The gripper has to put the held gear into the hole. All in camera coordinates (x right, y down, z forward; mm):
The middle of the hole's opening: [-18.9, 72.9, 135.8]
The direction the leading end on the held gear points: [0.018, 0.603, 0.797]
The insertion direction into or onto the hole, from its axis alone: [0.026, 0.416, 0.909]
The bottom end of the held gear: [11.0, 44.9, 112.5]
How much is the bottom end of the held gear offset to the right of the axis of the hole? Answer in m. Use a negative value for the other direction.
+0.0307
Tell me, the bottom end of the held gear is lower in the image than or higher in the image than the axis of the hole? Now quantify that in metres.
Higher, 0.0158 m
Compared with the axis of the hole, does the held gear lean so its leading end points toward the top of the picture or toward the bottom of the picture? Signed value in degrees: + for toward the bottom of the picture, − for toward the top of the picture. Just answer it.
+13
